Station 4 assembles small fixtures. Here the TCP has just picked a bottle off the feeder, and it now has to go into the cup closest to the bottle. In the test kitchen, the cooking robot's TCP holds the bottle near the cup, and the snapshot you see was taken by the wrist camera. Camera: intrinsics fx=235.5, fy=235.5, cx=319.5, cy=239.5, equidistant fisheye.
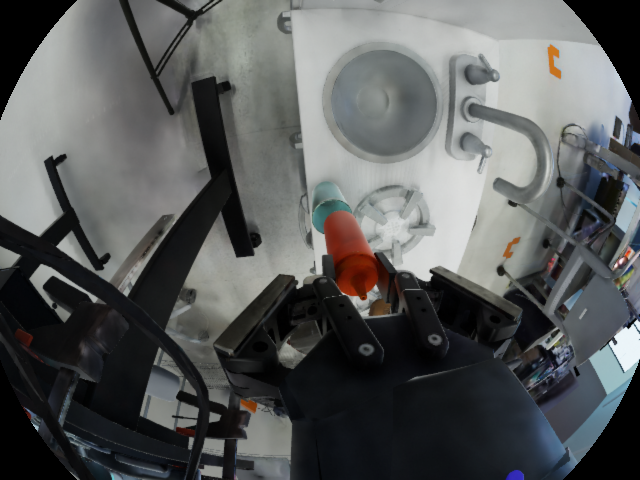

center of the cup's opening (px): (332, 218)
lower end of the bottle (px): (340, 226)
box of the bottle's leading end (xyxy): [323, 210, 357, 241]
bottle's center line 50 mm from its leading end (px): (348, 250)
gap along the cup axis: 34.0 mm
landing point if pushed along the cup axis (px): (335, 210)
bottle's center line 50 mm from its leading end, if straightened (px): (349, 258)
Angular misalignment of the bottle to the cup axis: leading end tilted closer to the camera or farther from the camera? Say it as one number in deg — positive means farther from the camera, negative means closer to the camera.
9.0
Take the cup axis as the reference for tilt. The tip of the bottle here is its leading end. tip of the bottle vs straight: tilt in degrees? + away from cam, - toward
+9.0°
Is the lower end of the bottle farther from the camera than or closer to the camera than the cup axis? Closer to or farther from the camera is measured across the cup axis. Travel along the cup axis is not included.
closer
